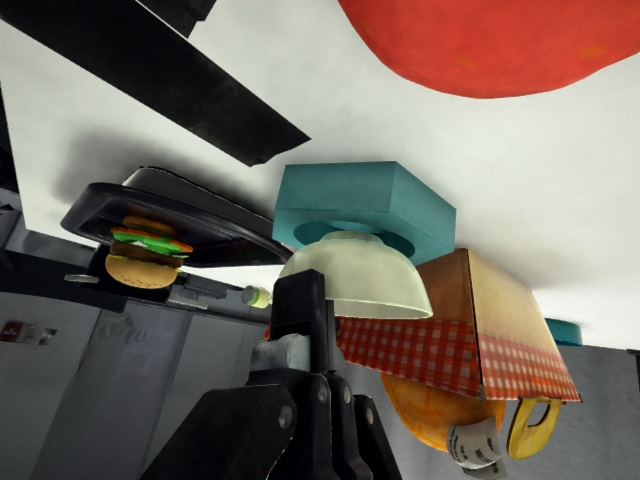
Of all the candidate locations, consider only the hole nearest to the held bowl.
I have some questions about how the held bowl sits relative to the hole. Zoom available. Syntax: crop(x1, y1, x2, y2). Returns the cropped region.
crop(220, 60, 540, 380)
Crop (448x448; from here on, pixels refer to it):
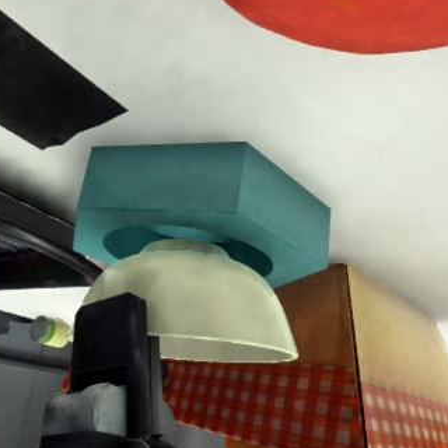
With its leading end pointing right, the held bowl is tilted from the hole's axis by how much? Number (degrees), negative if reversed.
-6
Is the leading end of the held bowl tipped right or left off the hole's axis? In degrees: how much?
Left, 6 degrees
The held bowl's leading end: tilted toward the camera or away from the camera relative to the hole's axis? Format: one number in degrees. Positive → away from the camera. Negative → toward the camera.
0
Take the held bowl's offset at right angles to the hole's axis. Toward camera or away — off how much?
21.4 mm toward the camera.
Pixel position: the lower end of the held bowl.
(184, 253)
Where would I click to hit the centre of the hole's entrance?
(185, 258)
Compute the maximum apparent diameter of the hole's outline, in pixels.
173 px
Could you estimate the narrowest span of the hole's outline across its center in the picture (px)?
52 px
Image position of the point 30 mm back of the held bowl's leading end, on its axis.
(180, 329)
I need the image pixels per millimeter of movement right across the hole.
2.3
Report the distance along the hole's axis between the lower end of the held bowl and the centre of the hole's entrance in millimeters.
4.4 mm
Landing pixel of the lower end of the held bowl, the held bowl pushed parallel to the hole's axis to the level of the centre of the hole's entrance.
(186, 242)
